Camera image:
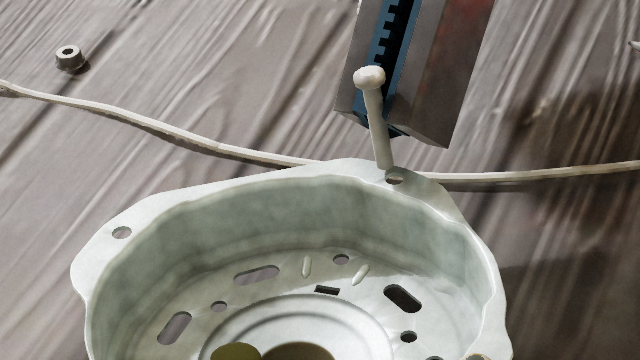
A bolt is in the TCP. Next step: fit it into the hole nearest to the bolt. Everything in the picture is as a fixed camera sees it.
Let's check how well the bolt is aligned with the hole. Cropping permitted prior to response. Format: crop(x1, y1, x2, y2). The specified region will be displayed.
crop(310, 50, 460, 200)
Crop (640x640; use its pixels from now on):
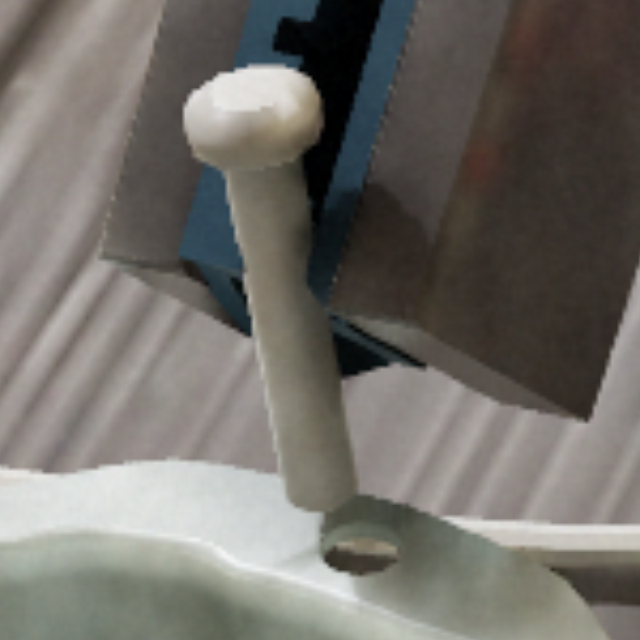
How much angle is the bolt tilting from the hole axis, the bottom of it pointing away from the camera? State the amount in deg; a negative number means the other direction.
-1
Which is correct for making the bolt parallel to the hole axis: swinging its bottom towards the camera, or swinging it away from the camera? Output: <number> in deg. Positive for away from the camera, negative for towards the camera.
1
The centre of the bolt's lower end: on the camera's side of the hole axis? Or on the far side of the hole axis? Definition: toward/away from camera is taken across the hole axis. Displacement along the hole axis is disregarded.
far side
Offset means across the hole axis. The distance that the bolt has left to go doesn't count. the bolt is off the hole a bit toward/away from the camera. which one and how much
away, 2.7 mm
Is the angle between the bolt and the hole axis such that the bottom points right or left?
right
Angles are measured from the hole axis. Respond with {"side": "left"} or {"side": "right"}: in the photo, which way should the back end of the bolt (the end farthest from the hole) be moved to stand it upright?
{"side": "right"}
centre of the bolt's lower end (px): (322, 496)
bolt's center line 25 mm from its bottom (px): (255, 127)
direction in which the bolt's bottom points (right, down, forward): [0.17, 0.78, 0.61]
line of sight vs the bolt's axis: 53 deg
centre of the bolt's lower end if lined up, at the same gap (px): (360, 525)
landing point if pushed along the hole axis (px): (324, 520)
